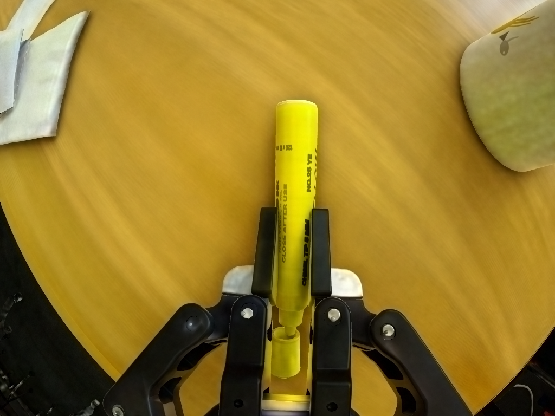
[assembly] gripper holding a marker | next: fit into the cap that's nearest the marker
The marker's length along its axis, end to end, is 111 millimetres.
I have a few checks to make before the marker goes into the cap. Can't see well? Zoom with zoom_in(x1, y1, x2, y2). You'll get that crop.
zoom_in(250, 300, 350, 400)
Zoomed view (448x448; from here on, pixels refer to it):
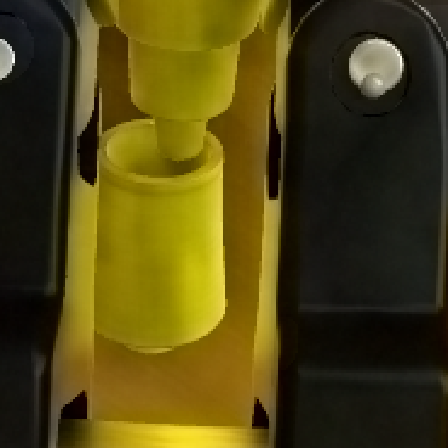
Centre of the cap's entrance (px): [158, 149]
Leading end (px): [178, 161]
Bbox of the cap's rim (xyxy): [106, 123, 211, 177]
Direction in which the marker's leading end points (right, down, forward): [-0.02, 0.99, 0.11]
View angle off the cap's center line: 58°
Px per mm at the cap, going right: 8.5
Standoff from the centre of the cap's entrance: 2 mm
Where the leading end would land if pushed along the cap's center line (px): [177, 173]

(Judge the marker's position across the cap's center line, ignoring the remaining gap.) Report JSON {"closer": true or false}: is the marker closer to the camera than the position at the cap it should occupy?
{"closer": true}

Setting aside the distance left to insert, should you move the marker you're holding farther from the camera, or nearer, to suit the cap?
Farther

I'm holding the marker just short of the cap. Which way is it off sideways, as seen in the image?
Right.

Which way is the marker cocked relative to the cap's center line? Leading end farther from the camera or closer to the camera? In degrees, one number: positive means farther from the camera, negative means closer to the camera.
+3
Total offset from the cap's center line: 6 mm
